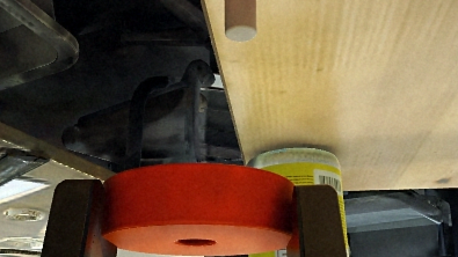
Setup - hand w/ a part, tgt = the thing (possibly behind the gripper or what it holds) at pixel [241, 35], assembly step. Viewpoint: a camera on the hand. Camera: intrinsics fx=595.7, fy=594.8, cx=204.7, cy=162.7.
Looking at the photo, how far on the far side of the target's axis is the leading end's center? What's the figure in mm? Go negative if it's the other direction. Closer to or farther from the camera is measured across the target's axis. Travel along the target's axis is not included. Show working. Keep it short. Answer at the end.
Leading end at (198, 189), target at (241, 35)
Gap along the axis ≈ 34.0 mm
Pushed straight on, it lands at (199, 30)
Its miss has a component of 5.3 px nearer to the camera
Scale that way ≈ 2.35 px/mm
Offset = 5.3 / 2.35 = 2.3 mm
Answer: -2.3

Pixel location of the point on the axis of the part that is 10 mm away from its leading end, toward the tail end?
(198, 241)

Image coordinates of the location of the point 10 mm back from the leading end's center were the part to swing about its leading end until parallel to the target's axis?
(198, 241)
